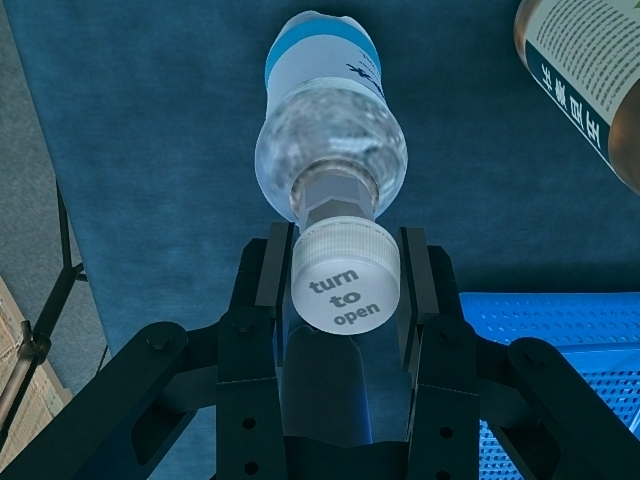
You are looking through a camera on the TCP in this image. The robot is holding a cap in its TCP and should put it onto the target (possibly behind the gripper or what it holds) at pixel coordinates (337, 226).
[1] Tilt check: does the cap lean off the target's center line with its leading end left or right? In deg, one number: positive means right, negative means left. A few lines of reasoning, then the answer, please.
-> Leading end at (345, 259)
10 mm back along its center line: (345, 282)
If it were straight, that would be at (348, 281)
The difference has a component of 2.6 px left
At about 3.63 px/mm, that's 2.6 / 3.63 = 0.7 mm
Its tail end leans asin(0.7 / 10) = 4° that way, so its leading end points right
So: 4
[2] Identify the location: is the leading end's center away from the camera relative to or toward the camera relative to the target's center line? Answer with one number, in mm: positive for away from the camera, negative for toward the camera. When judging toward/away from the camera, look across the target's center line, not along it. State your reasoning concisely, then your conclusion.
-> Leading end at (345, 259), target at (337, 226)
Gap along the axis ≈ 28.4 mm
Pushed straight on, it lands at (340, 205)
Its miss has a component of 20.5 px toward the camera
Scale that way ≈ 2.49 px/mm
Offset = 20.5 / 2.49 = 8.2 mm
So: -8.2
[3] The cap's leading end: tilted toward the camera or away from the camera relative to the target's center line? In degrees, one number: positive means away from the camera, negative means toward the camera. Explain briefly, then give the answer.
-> If it were straight, the cap would be seen about 39° from end-on
It's seen about 39° from end-on
Its tail end leans 39 - 39 = 0°
So: 0
